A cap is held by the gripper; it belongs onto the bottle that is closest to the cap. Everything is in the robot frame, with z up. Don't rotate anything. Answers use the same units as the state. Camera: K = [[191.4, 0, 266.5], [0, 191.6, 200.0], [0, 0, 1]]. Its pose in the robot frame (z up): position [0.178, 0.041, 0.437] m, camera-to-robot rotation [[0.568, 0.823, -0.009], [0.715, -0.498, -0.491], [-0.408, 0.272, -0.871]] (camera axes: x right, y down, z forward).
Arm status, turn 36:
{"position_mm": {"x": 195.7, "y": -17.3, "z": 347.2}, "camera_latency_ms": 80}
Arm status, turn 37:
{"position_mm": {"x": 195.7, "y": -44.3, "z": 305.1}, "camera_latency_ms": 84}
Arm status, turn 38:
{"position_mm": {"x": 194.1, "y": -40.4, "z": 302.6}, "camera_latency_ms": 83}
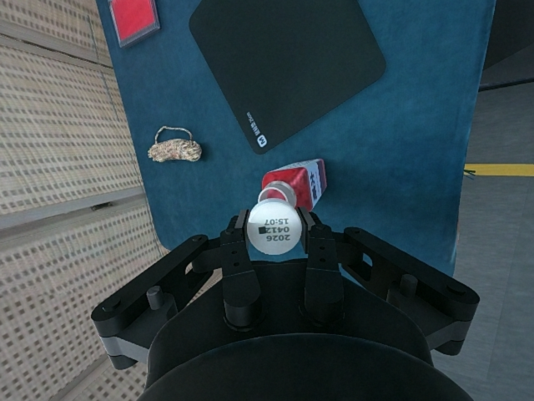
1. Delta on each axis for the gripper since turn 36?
{"x": -1.6, "y": -23.1, "z": -44.6}
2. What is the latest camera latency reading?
83 ms
